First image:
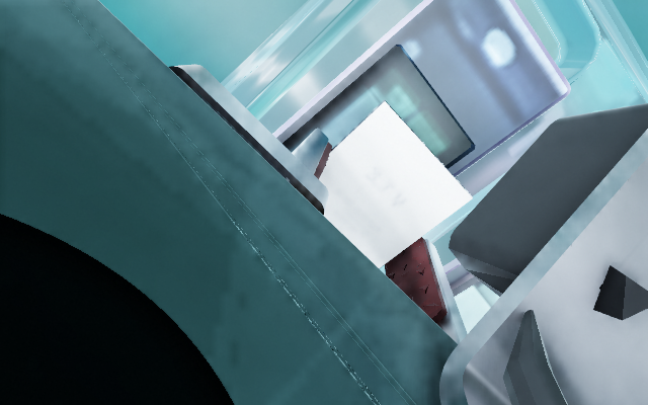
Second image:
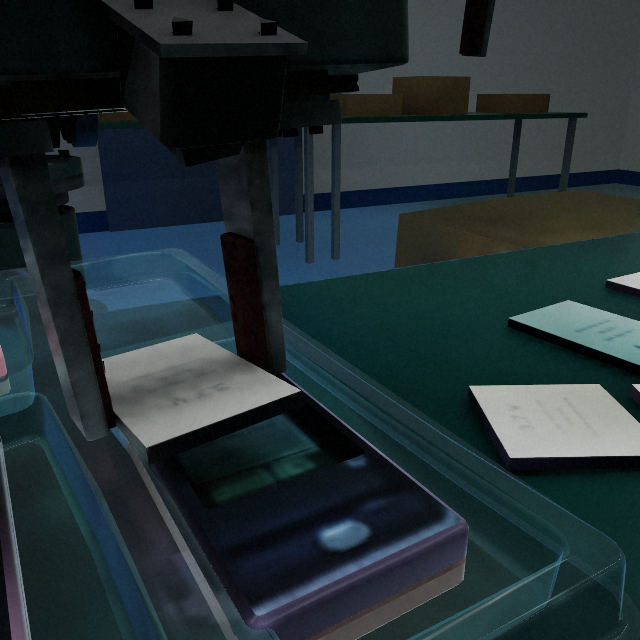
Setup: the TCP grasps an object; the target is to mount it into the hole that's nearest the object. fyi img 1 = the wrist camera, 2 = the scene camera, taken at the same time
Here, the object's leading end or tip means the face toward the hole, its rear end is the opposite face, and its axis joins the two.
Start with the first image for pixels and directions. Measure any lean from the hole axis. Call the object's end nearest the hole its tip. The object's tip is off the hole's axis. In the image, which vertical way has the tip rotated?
Up

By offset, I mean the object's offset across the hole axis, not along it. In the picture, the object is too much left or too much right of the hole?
Too much left

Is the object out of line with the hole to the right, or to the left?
left

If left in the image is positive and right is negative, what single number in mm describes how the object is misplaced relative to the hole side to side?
+1 mm

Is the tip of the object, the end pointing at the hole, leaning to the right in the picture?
Yes

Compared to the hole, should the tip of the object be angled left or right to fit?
Left.

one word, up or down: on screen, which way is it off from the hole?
down

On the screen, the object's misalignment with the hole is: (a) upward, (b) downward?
(b) downward

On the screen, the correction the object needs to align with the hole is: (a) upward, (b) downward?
(a) upward

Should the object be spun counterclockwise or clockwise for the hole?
Clockwise

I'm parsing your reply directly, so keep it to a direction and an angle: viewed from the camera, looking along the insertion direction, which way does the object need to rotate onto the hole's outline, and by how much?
clockwise 4°
